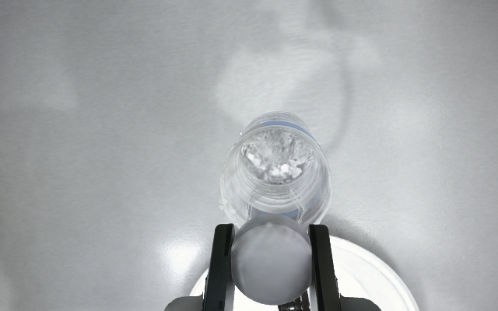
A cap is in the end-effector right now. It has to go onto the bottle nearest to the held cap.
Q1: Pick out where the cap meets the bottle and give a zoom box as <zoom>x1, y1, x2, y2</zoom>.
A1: <zoom>220, 150, 360, 290</zoom>
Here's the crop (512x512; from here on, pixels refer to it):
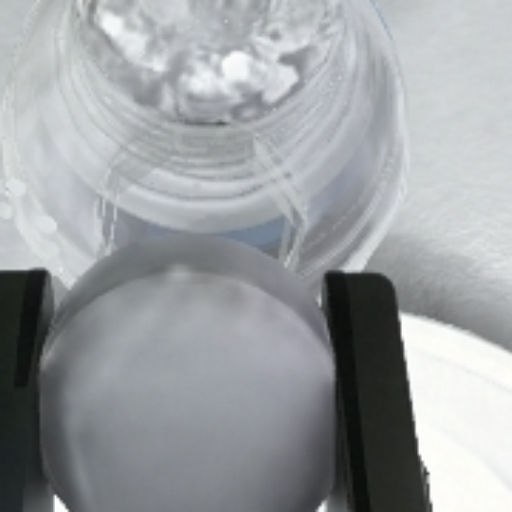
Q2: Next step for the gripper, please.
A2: Move the cap 6.8 mm to the near side. Then slide it straight on.
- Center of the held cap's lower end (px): (189, 371)
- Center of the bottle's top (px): (198, 244)
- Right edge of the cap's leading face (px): (339, 380)
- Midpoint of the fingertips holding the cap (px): (189, 332)
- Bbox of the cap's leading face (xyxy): [43, 229, 338, 508]
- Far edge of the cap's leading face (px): (183, 508)
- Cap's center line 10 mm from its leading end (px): (188, 415)
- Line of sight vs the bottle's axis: 19.3°
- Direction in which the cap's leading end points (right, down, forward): [0.07, -0.16, 0.98]
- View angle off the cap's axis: 23.4°
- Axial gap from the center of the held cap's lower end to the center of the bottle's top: 18.7 mm
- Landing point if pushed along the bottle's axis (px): (193, 301)
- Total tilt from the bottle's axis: 1.0°
